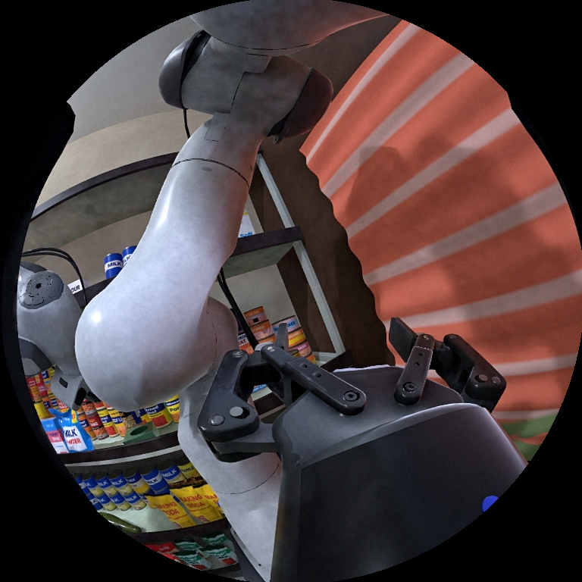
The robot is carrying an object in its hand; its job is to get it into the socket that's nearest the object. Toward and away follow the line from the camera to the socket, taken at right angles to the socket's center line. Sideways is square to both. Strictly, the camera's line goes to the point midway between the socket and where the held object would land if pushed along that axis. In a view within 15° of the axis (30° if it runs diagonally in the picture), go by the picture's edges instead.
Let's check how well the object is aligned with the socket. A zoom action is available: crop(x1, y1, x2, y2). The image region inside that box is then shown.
crop(80, 370, 180, 470)
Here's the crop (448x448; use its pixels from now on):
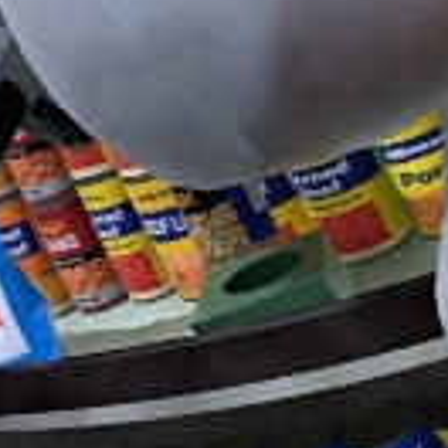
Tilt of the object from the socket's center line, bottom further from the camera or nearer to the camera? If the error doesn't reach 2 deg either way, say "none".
nearer
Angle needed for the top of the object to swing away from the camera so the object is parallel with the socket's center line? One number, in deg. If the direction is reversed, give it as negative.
-7
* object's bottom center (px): [244, 249]
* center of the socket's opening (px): [263, 272]
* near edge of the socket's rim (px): [270, 284]
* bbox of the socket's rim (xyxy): [223, 250, 303, 294]
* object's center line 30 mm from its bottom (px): [219, 199]
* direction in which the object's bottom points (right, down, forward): [0.45, 0.88, -0.17]
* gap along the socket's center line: 15.1 mm
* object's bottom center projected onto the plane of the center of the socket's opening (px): [257, 272]
